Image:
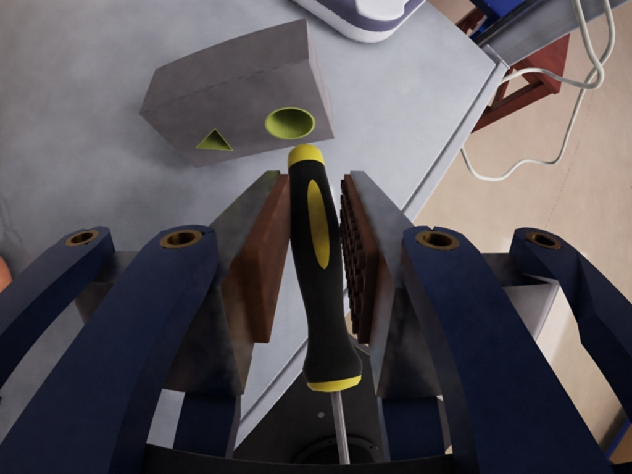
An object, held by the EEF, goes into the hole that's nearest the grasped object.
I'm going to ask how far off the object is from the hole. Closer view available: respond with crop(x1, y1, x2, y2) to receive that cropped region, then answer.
crop(200, 50, 430, 280)
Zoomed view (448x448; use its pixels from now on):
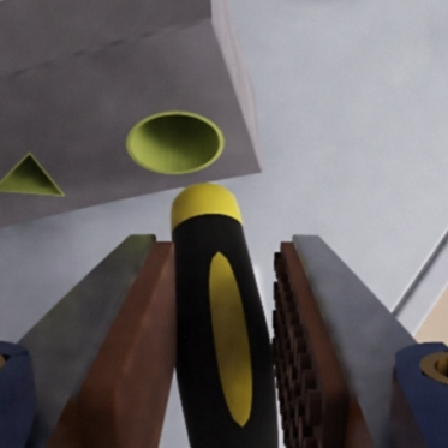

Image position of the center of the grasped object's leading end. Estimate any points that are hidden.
[202, 195]

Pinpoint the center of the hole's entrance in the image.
[175, 144]

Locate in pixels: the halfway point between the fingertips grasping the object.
[223, 303]

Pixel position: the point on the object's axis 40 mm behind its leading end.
[227, 388]

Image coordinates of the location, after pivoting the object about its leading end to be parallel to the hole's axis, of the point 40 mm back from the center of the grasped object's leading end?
[210, 390]

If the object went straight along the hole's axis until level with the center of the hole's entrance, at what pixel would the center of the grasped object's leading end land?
[200, 159]

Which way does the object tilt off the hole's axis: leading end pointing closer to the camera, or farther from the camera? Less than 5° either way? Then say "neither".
neither

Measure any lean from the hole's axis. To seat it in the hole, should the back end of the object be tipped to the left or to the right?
left

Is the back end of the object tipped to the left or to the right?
right

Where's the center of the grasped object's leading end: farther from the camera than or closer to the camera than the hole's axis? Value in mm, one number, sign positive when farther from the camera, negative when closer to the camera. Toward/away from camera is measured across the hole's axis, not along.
5.0
